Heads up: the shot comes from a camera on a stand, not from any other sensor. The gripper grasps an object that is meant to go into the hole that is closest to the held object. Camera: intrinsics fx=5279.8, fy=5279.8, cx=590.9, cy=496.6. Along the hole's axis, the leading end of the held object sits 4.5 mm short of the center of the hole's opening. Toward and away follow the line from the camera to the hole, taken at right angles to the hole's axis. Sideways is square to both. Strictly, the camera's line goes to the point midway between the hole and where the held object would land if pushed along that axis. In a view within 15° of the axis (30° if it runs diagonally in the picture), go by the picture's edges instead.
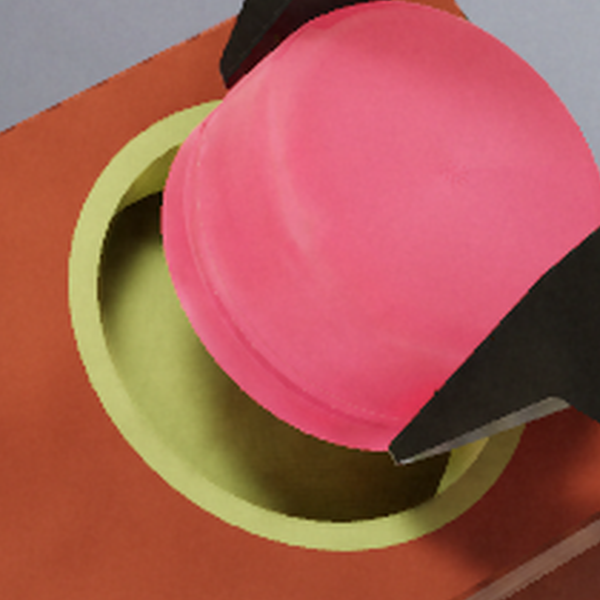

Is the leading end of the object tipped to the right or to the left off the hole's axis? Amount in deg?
5.5 degrees left
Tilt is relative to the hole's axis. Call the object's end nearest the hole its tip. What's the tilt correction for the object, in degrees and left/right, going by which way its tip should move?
5.5° right
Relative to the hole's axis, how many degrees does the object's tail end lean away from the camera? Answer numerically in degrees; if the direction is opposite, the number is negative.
7.5
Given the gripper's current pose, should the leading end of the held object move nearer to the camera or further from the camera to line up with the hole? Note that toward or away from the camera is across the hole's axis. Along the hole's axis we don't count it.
nearer
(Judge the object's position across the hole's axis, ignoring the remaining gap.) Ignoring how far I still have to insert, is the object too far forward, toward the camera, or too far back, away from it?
It's too far back.
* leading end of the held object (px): (334, 271)
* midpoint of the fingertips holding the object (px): (330, 264)
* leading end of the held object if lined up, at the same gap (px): (326, 296)
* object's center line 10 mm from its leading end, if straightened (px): (381, 216)
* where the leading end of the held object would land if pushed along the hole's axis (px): (313, 295)
